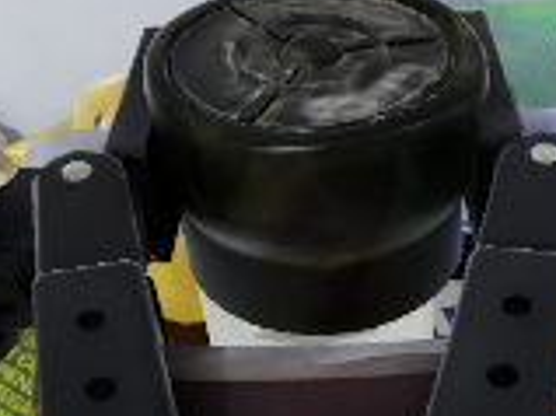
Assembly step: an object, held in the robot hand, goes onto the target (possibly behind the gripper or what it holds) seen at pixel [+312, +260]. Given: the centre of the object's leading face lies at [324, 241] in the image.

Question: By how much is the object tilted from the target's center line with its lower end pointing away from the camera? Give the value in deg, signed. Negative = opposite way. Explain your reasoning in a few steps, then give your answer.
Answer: Lower end at [324, 241]
30 mm back along its center line: [312, 97]
If it were straight, that would be at [310, 104]
The difference has a component of 7.1 px away from the camera
At about 3.84 px/mm, that's 7.1 / 3.84 = 1.8 mm
Its tail end leans asin(1.8 / 30) = 3° that way, so its lower end points towards the camera
=> -3
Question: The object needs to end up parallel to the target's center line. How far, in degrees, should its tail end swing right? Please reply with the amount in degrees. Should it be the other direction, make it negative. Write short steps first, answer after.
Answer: Lower end at [324, 241]
30 mm back along its center line: [312, 97]
If it were straight, that would be at [310, 104]
The difference has a component of 3.2 px right
At about 6.57 px/mm, that's 3.2 / 6.57 = 0.5 mm
Its tail end leans asin(0.5 / 30) = 1° that way, so its lower end points left
=> -1
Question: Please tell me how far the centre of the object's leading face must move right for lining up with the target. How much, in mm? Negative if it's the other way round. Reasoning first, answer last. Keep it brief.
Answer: Lower end at [324, 241], target at [312, 260]
Gap along the axis ≈ 4.3 mm
Pushed straight on, it lands at [325, 258]
Its miss has a component of 13.8 px right
Scale that way ≈ 5.8 px/mm
Offset = 13.8 / 5.8 = 2.4 mm
=> -2.4
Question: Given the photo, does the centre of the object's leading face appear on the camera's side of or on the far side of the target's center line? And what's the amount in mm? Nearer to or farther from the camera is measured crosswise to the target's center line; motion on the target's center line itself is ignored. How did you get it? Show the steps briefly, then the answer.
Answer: Lower end at [324, 241], target at [312, 260]
Gap along the axis ≈ 4.3 mm
Pushed straight on, it lands at [325, 258]
Its miss has a component of 1.1 px away from the camera
Scale that way ≈ 4.06 px/mm
Offset = 1.1 / 4.06 = 0.3 mm
=> 0.3 mm to the far side
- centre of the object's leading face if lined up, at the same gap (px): [310, 244]
